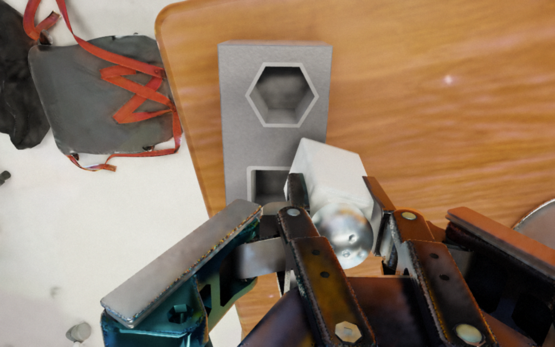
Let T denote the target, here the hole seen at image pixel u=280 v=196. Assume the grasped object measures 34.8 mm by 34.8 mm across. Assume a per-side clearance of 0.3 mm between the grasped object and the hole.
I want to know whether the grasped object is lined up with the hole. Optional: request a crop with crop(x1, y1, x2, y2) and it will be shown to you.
crop(200, 30, 450, 280)
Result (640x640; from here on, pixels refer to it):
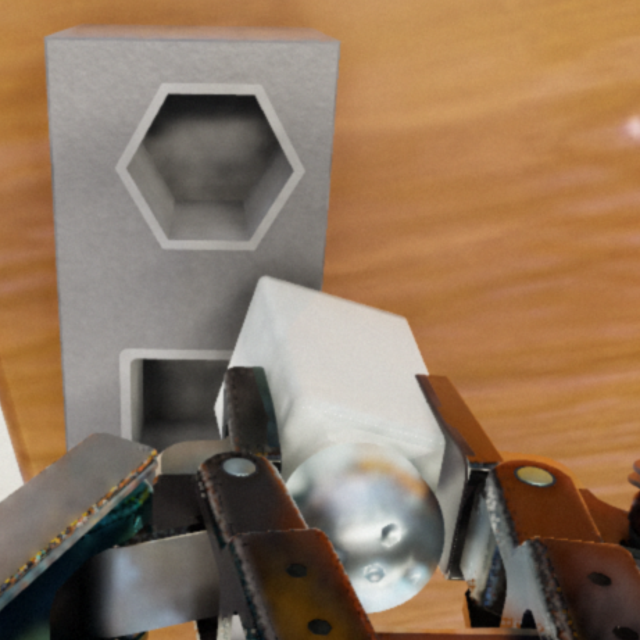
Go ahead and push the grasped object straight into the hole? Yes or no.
No. Twist the grasped object 16 degrees counterclockwise, as seen from its rear end. Move the grasped object 25.5 mm left and 14.8 mm away from the camera. Then guide it straight in.
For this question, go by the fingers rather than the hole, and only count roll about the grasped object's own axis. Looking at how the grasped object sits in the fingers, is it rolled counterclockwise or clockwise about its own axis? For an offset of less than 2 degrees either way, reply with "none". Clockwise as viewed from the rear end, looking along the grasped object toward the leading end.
clockwise
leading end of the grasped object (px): (308, 363)
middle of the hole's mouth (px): (205, 427)
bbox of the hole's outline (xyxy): [129, 358, 283, 492]
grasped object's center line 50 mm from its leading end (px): (342, 473)
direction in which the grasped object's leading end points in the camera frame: [-0.01, -0.39, 0.92]
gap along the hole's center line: 2.4 mm
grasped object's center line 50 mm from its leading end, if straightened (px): (337, 477)
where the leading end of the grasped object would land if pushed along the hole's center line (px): (307, 359)
